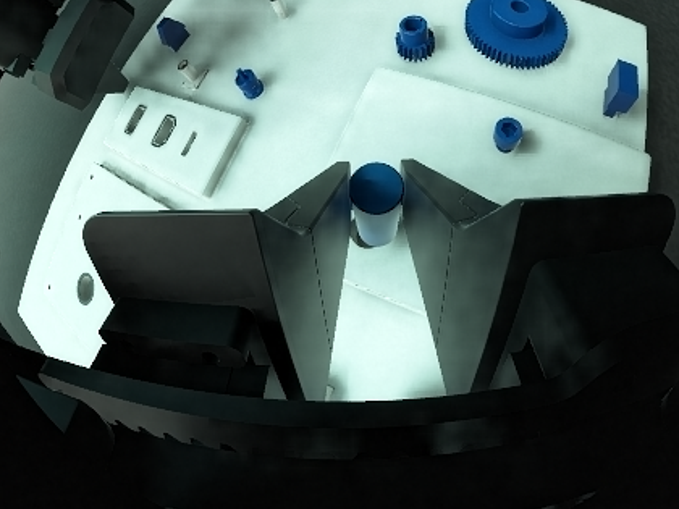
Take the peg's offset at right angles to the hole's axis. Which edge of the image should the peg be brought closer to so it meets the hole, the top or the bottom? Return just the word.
top
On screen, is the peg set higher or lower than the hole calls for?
lower
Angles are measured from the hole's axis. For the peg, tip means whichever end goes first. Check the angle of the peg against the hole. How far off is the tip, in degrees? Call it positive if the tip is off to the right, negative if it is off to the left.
-9°
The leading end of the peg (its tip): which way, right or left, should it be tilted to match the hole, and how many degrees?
Right, 9°
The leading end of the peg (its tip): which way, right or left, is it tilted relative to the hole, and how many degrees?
Left, 9°
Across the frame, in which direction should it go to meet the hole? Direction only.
left
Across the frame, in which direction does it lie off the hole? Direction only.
right
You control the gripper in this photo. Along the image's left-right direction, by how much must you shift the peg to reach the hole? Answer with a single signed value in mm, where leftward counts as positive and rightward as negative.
+5.2 mm
